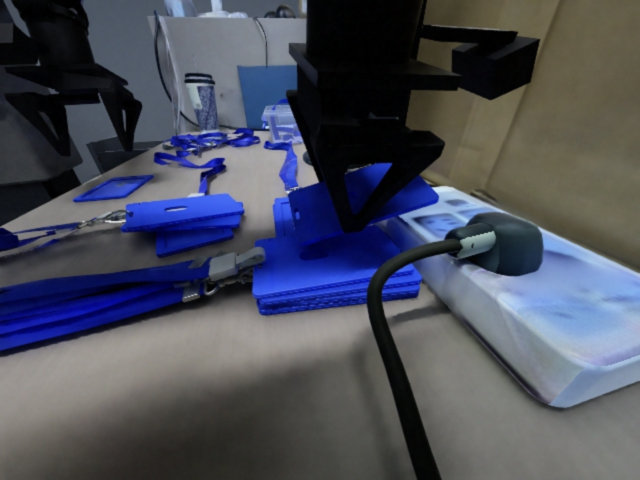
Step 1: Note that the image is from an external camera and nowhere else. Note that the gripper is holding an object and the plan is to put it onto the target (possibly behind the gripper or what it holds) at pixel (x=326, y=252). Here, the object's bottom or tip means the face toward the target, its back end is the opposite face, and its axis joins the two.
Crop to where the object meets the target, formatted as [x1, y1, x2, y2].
[170, 30, 530, 390]
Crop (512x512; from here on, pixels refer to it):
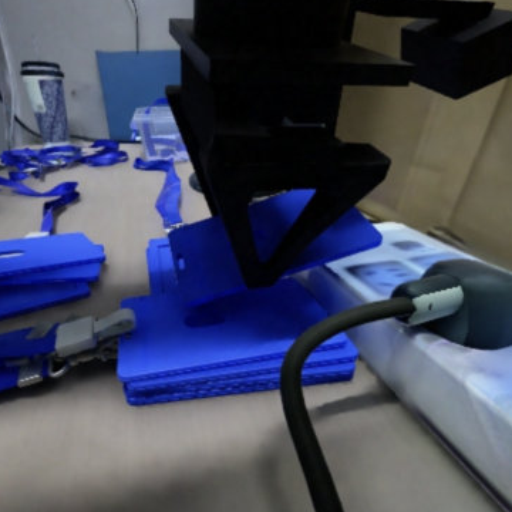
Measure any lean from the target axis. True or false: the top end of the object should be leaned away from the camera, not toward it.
True
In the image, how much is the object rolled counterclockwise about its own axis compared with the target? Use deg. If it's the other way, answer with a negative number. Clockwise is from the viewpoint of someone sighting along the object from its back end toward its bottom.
-2
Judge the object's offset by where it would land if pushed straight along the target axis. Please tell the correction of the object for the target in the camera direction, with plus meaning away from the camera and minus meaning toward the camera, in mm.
-40.8 mm
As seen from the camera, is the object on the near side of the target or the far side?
far
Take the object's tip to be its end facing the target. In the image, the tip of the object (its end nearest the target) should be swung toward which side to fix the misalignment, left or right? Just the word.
left
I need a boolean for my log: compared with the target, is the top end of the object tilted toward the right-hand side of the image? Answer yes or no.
no
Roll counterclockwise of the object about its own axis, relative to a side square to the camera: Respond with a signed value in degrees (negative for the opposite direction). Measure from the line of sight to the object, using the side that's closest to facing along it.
+12
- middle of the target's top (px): (223, 317)
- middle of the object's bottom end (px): (263, 240)
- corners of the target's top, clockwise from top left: (119, 298), (294, 275), (352, 340), (115, 378)
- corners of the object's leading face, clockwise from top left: (168, 236), (328, 184), (385, 245), (183, 310)
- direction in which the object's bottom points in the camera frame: [0.23, 0.66, 0.71]
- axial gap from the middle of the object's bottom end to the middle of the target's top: 27.5 mm
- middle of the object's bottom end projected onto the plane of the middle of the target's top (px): (262, 281)
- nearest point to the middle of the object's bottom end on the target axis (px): (222, 271)
